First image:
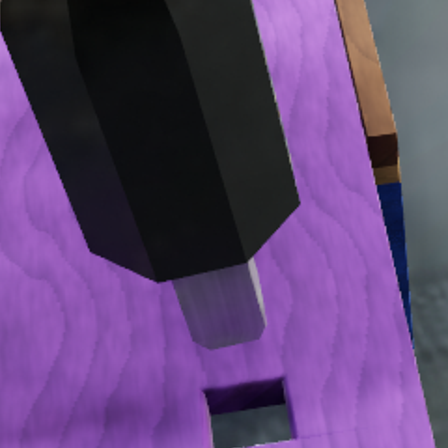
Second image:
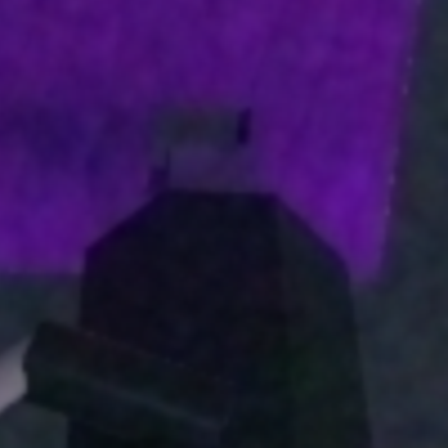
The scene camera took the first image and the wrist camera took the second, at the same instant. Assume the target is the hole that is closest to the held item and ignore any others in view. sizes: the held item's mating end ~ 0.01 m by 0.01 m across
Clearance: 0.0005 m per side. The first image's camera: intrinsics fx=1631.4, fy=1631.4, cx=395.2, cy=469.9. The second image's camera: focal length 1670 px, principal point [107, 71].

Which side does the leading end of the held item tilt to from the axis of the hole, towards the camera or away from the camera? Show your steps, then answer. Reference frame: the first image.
If it were straight, the held item would be seen about 46° from end-on
It's seen about 43° from end-on
Its back end leans 46 - 43 = 3° towards the camera, so its leading end points away from the camera
Answer: away

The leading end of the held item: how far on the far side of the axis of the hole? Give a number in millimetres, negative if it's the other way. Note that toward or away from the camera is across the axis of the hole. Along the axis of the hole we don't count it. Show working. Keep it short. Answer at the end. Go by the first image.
The first image: leading end at [232, 326], hole at [246, 411]
The second image: leading end at [209, 168], hole at [196, 151]
Let g be the gap along the axis, d the offset away from the first image's camera, and s the offset to the right in the first image
s ≈ 0.3 mm
In the first image it looks 11.6 mm out along the axis: 0.68 g + 0.74 d = 11.6
In the second image it looks 2.1 mm out along the axis: 0.49 g - 0.86 d + 0.15 s = 2.1
Solving: g = 12.1 mm, d = 4.5 mm
Answer: 4.5

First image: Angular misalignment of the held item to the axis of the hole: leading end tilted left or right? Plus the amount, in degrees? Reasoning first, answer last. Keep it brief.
Leading end at [232, 326]
50 mm back along its center line: [136, 30]
If it were straight, that would be at [168, 8]
The difference has a component of 35.1 px left
At about 9.12 px/mm, that's 35.1 / 9.12 = 3.8 mm
Its back end leans asin(3.8 / 50) = 4° that way, so its leading end points right
Answer: right, 4 deg
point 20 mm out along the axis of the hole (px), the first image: [225, 308]
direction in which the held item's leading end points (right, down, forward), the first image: [0.13, 0.58, 0.81]
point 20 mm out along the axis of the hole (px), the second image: [211, 239]
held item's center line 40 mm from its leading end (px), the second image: [214, 402]
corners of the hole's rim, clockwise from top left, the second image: [151, 107], [249, 110], [240, 194], [145, 191]
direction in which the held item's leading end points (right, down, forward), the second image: [0.04, -0.49, 0.87]
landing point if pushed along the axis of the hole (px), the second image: [200, 118]
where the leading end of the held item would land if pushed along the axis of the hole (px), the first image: [244, 387]
